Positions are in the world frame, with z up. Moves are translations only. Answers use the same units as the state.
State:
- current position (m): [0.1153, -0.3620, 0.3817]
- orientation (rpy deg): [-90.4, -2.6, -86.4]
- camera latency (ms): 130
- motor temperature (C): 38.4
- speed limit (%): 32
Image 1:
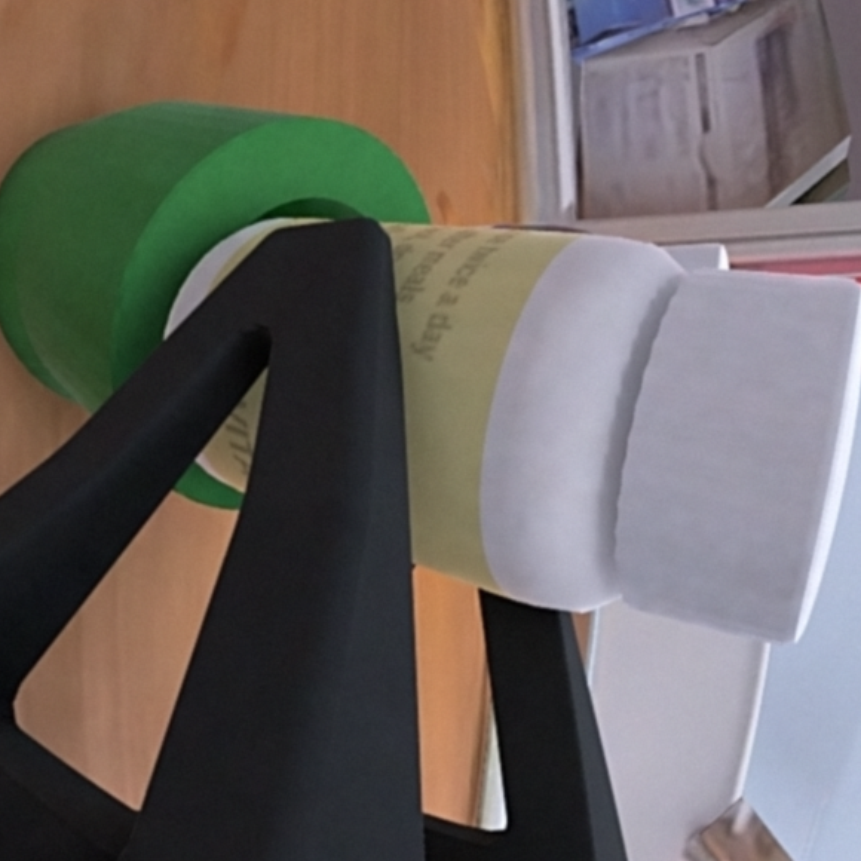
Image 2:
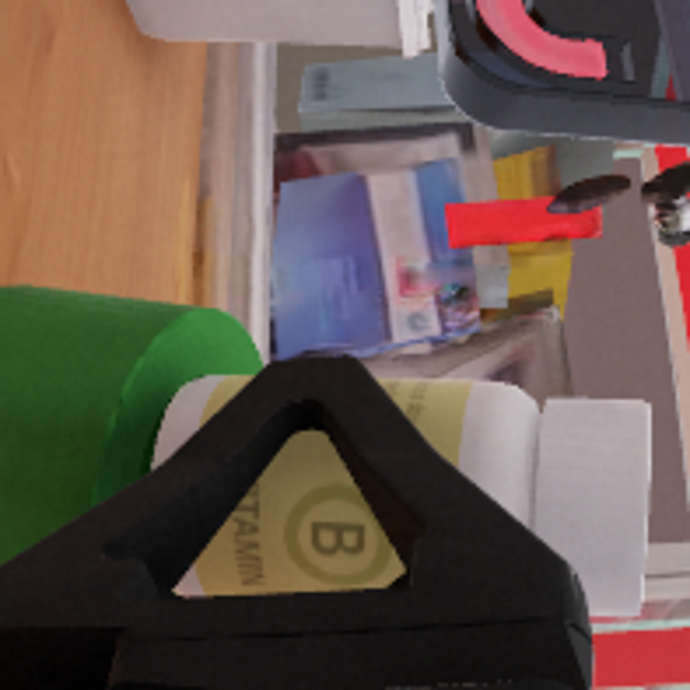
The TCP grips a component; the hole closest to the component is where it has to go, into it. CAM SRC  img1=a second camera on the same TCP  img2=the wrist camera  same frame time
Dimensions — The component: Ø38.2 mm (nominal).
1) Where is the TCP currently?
[0.1153, -0.3620, 0.3817]

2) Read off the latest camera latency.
130 ms
